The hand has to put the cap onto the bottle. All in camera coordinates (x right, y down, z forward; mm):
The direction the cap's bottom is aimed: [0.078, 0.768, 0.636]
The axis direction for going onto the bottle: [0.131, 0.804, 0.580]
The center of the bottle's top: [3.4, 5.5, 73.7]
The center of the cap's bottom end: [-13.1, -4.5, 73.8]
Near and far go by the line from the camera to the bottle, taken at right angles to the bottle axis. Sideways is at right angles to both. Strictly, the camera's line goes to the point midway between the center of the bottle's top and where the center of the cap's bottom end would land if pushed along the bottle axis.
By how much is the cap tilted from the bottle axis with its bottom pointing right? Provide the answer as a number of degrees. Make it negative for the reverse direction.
-2
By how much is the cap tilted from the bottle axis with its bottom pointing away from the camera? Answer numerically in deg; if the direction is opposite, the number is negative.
4
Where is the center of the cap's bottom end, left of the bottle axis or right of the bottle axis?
Left
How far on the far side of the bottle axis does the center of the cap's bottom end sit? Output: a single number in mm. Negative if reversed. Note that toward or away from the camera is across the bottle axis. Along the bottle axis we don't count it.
9
